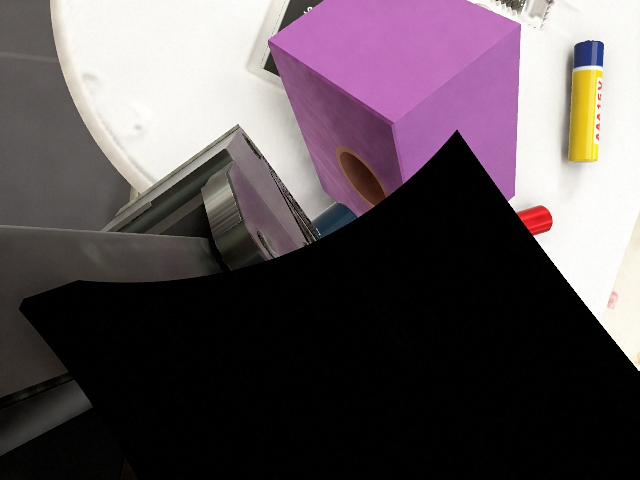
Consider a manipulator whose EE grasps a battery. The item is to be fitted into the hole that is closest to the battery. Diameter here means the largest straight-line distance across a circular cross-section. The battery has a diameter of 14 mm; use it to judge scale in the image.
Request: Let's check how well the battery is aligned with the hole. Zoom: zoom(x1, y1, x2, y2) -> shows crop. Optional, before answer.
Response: zoom(290, 90, 480, 280)
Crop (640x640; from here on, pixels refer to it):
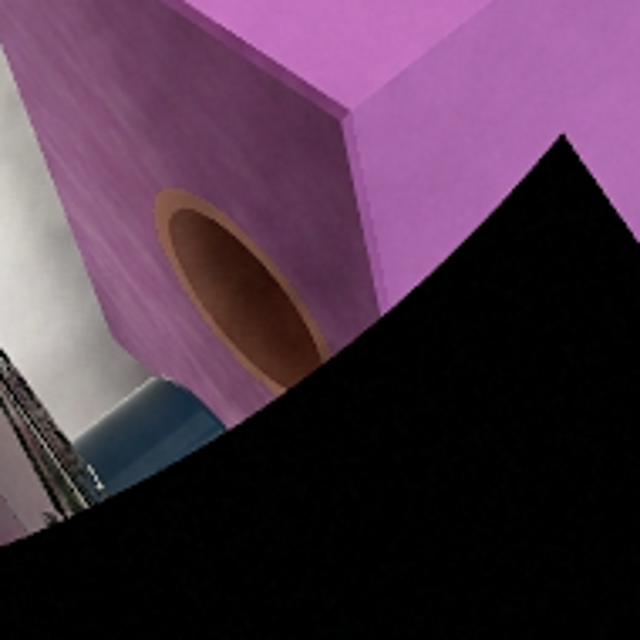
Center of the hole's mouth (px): [245, 304]
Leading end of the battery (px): [213, 442]
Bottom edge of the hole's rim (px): [318, 395]
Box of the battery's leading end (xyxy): [155, 370, 272, 513]
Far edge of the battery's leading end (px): [194, 455]
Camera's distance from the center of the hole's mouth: 15.8 cm
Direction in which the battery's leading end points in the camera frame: [0.77, -0.60, 0.20]
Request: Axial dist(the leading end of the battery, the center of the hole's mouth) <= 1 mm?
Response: No
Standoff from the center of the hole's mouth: 8.8 mm
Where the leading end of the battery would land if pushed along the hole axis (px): [296, 375]
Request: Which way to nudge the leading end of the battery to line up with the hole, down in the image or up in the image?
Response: Up
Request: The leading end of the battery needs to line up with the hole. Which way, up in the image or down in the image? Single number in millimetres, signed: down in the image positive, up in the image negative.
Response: -6.9
